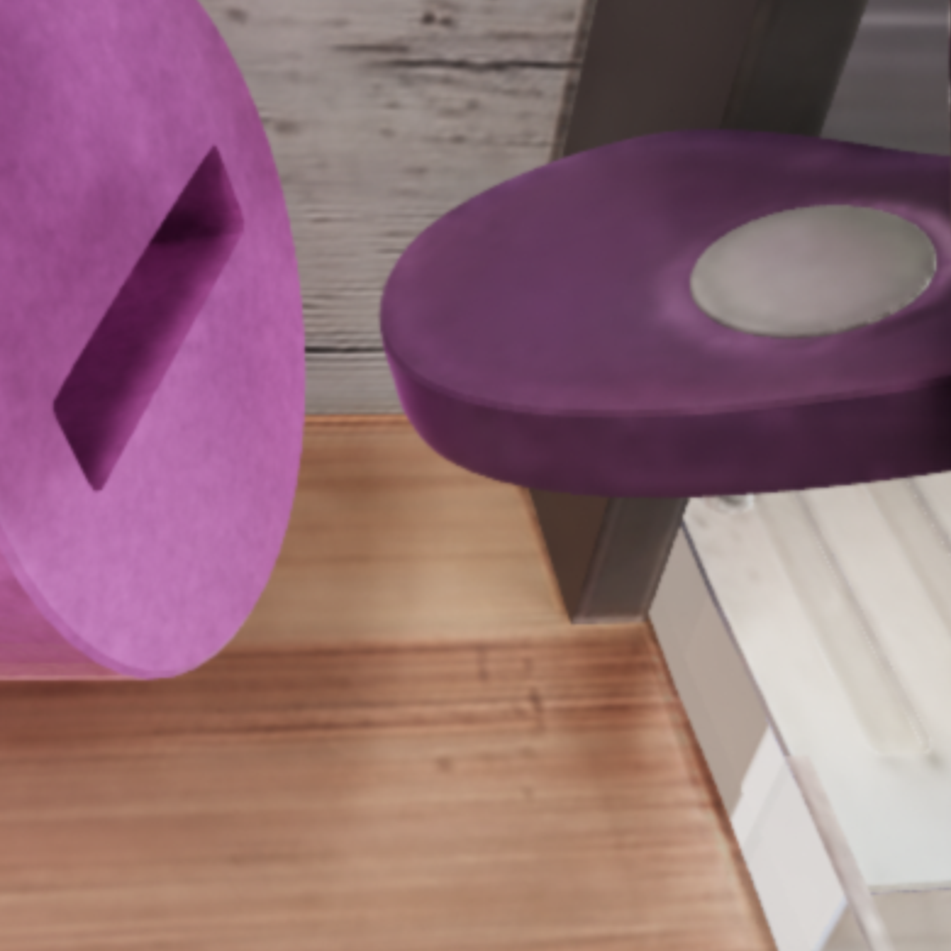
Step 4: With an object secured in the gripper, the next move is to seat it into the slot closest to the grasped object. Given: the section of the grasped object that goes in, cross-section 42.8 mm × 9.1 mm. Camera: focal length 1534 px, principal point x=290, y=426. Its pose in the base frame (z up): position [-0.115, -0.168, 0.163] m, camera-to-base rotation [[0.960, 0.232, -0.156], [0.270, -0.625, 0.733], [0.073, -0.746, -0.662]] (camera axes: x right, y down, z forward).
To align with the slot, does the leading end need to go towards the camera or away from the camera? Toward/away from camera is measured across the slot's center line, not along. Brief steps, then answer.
Leading end at x=395, y=316, slot at x=160, y=302
Gap along the axis ≈ 22.2 mm
Pushed straight in, it lands at x=177, y=340
Its miss has a component of 12.5 px away from the camera
Scale that way ≈ 4.9 px/mm
Offset = 12.5 / 4.9 = 2.6 mm
=> towards

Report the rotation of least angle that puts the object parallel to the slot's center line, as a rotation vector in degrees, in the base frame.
[-1, 0, 2]

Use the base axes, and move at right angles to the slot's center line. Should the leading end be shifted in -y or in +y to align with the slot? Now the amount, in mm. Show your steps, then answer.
Move down in the image ≈ -3.7 mm, along [0.33, -0.53, -0.78]
Move away from the camera ≈ -2.6 mm, along [0.21, 0.85, -0.49]
y: -3.7 × -0.53 + -2.6 × 0.85 = -0.2 mm
=> 0.2 mm -y

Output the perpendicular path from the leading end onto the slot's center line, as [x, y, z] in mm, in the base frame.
[-1.7, -0.2, 4.2]

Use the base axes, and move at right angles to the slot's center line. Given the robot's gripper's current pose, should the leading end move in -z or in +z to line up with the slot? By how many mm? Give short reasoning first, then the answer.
Move down in the image ≈ -3.7 mm, along [0.33, -0.53, -0.78]
Move away from the camera ≈ -2.6 mm, along [0.21, 0.85, -0.49]
z: -3.7 × -0.78 + -2.6 × -0.49 = 4.2 mm
=> 4.2 mm +z

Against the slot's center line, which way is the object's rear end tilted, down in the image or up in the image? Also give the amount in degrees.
1° down

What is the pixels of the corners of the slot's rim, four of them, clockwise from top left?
x=214, y=139, x=246, y=225, x=96, y=499, x=48, y=403

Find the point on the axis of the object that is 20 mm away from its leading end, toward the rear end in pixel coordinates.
x=617, y=298

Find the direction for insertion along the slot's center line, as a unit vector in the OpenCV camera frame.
[-0.91, 0.07, 0.40]

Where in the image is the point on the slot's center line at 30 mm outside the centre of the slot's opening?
x=466, y=265

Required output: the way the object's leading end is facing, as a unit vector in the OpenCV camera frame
[-0.91, 0.05, 0.42]

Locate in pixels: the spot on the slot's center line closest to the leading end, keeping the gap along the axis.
x=381, y=275

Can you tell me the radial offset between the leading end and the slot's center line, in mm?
4.5
